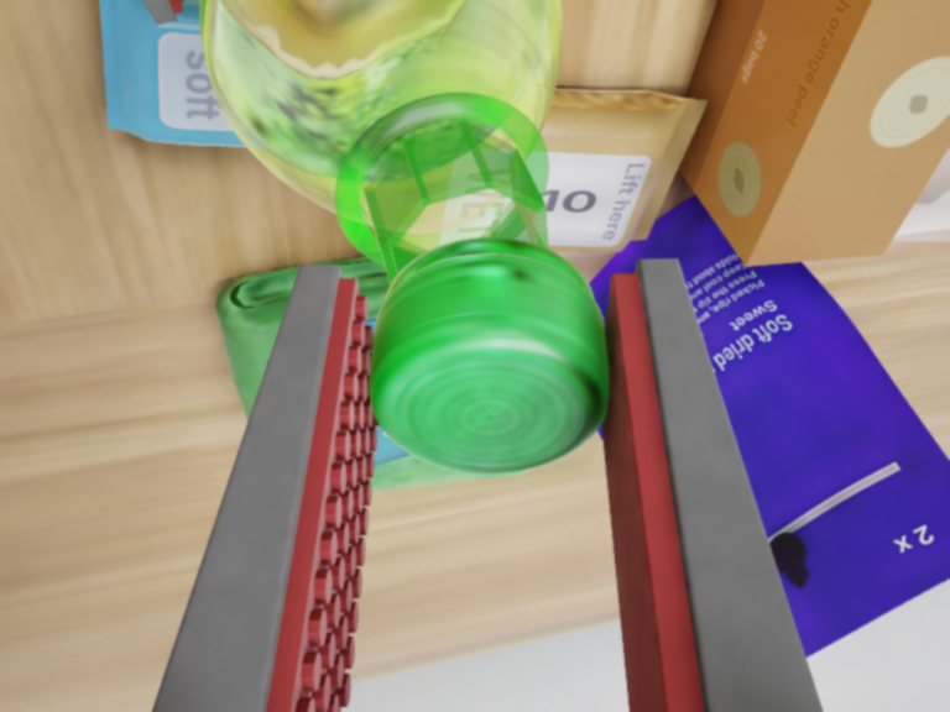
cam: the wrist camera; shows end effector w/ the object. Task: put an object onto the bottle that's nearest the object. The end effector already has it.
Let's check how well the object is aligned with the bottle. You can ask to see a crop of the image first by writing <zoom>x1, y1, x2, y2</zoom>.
<zoom>310, 40, 720, 450</zoom>
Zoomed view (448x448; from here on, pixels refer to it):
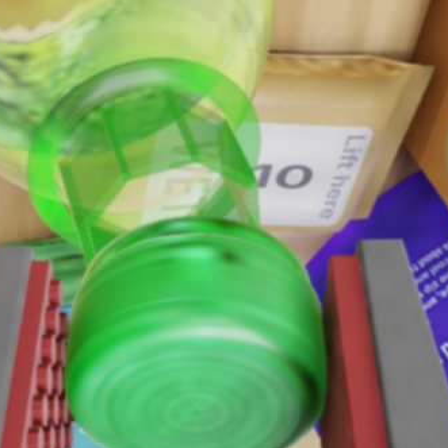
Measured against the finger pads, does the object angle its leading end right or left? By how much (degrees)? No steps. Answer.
0.4° left
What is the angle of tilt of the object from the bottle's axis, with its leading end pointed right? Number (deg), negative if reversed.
15.1
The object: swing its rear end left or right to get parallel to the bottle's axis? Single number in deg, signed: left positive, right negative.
-15.1
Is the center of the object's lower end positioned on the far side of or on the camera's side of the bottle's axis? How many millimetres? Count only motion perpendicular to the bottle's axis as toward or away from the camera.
3.2 mm to the far side
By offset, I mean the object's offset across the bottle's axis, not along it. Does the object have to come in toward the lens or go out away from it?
in
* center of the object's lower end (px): (196, 299)
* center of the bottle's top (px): (172, 233)
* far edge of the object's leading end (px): (221, 369)
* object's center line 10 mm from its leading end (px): (196, 363)
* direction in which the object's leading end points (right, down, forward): [0.01, -0.76, 0.64]
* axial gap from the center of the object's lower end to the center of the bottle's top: 9.0 mm
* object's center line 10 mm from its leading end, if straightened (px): (219, 359)
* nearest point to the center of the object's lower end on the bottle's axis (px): (191, 282)
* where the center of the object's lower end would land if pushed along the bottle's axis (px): (177, 251)
